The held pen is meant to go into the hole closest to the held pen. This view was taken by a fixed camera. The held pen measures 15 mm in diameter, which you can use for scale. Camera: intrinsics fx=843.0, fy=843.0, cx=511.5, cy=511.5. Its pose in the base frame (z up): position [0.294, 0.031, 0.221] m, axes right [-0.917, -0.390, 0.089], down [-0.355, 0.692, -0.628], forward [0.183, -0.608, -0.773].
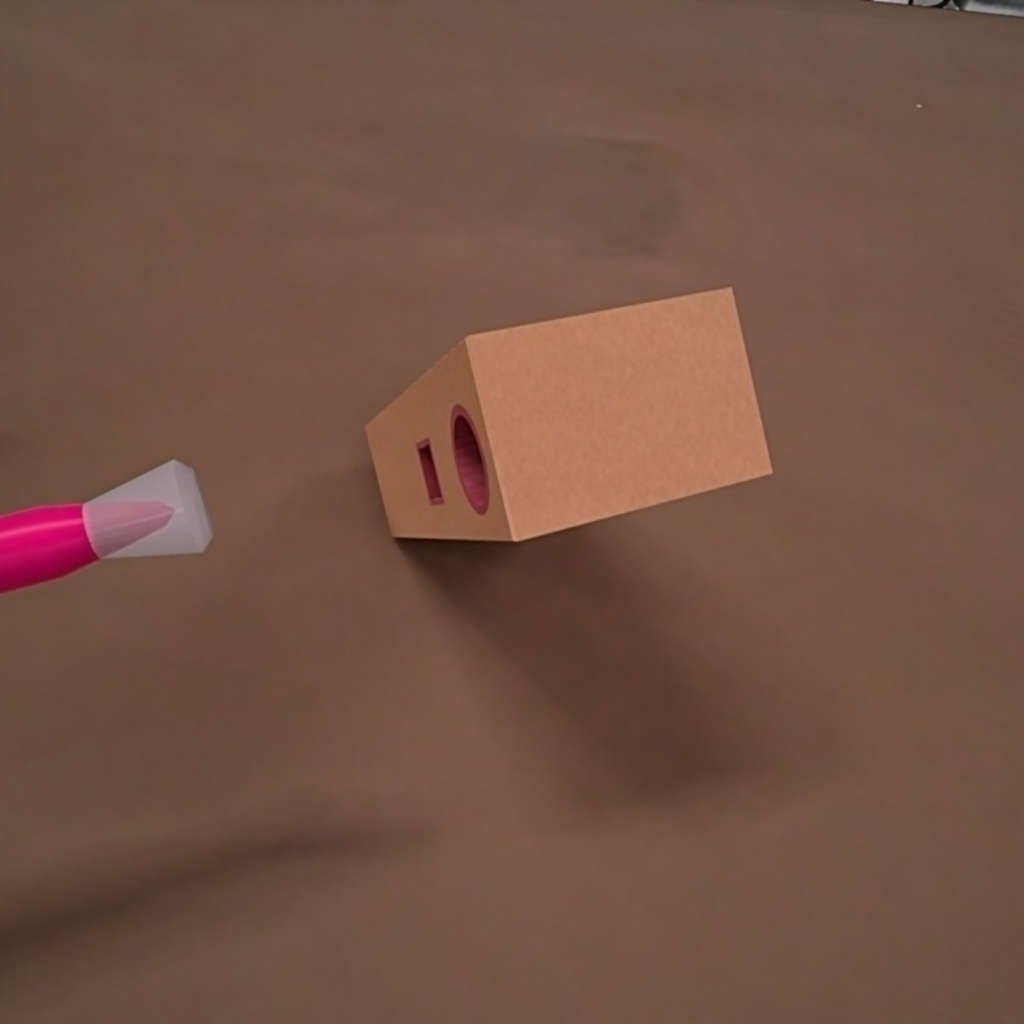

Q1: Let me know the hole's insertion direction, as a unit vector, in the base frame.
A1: [-0.71, -0.70, 0.00]
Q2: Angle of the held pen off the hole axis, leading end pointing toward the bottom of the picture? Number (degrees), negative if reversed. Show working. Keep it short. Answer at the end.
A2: Leading end at [202, 503]
20 mm back along its center line: [65, 538]
If it were straight, that would be at [62, 534]
The difference has a component of 4.7 px toward the bottom of the picture
At about 6.76 px/mm, that's 4.7 / 6.76 = 0.7 mm
Its rear end leans asin(0.7 / 20) = 2° that way, so its leading end points toward the top of the picture
Answer: -2
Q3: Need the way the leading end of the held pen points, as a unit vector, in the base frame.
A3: [-0.72, -0.69, 0.07]
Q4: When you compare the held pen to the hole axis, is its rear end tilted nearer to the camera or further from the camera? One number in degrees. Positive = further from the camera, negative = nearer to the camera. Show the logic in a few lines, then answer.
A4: Leading end at [202, 503]
20 mm back along its center line: [65, 538]
If it were straight, that would be at [62, 534]
The difference has a component of 1.6 px further from the camera
At about 1.34 px/mm, that's 1.6 / 1.34 = 1.2 mm
Its rear end leans asin(1.2 / 20) = 3° that way, so its leading end points nearer to the camera
Answer: 3
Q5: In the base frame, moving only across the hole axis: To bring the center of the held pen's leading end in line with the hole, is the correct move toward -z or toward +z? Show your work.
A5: Move toward the bottom of the picture ≈ 2.9 mm, along [-0.53, 0.54, -0.65]
Move further from the camera ≈ 0.9 mm, along [0.46, -0.46, -0.76]
z: 2.9 × -0.65 + 0.9 × -0.76 = -2.6 mm
Answer: -z
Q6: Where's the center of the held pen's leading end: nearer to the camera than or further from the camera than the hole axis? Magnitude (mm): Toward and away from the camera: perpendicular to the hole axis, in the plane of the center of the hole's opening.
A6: Nearer, 0.9 mm
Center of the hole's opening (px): [469, 460]
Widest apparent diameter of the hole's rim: 93 px
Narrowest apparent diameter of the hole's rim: 25 px
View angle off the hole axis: 75°
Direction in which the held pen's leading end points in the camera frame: [0.93, -0.27, 0.24]
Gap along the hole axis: 43.5 mm
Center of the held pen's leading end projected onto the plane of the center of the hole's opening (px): [466, 443]
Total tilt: 4°
